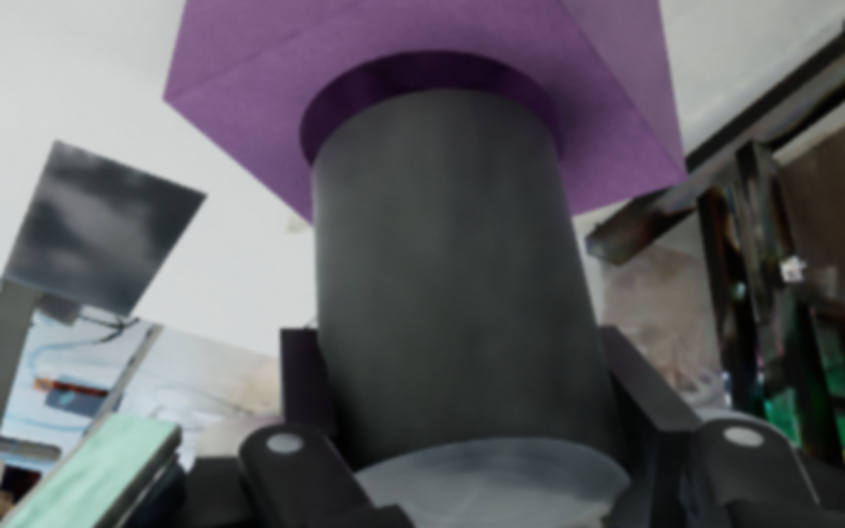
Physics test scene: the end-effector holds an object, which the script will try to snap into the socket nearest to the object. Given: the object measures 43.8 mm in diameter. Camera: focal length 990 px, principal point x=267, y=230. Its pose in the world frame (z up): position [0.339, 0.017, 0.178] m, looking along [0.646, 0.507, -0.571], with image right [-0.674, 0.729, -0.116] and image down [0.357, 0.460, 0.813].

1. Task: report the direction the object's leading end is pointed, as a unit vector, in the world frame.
[0.10, -0.08, -0.99]
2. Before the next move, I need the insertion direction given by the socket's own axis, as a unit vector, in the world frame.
[0.00, 0.00, -1.00]
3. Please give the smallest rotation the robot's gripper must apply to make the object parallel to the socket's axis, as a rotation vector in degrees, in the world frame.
[5, 6, 0]
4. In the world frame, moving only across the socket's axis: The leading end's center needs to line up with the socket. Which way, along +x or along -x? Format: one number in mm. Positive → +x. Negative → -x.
-1
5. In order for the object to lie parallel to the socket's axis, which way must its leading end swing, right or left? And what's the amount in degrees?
right, 7°
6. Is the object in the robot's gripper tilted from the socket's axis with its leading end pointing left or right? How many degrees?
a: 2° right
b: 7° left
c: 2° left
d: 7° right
b
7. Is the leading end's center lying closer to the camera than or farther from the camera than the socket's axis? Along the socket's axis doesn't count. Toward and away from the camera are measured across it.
farther
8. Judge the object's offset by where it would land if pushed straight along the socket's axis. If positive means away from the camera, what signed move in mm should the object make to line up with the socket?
-3 mm
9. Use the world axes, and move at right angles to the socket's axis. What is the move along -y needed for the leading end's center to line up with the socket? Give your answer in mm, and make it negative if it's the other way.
2
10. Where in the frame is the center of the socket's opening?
x=430, y=144
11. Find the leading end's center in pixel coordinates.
x=431, y=169
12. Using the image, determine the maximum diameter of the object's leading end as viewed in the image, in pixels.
244 px
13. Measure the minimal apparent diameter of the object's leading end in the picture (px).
150 px
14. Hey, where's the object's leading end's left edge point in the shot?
x=312, y=178
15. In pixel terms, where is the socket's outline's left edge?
x=299, y=143
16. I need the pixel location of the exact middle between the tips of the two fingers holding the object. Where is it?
x=444, y=375
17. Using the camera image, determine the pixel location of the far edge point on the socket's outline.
x=427, y=222
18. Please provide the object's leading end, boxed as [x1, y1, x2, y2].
[312, 85, 554, 237]
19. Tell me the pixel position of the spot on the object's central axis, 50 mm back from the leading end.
x=467, y=422
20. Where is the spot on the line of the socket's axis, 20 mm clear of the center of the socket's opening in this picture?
x=427, y=234
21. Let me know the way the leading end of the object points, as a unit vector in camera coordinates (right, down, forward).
[-0.01, -0.81, 0.58]
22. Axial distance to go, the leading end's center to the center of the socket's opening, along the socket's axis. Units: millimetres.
3 mm
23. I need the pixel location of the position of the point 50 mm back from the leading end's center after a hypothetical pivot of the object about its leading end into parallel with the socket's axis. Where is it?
x=424, y=421
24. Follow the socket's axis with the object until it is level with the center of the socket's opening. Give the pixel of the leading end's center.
x=432, y=154
